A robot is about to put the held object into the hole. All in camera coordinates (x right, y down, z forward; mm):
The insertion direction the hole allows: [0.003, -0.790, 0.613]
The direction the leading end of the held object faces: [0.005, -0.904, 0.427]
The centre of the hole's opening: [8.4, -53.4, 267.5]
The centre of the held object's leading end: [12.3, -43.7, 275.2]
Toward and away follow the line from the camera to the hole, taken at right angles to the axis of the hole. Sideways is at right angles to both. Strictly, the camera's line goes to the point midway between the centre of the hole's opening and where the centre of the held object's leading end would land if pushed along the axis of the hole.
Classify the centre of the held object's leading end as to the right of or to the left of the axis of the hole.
right
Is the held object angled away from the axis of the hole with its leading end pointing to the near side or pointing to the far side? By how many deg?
near side, 12 degrees
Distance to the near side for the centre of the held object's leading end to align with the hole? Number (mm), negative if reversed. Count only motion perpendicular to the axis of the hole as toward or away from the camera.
12.2
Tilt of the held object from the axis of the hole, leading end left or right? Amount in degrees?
right, 1 degree
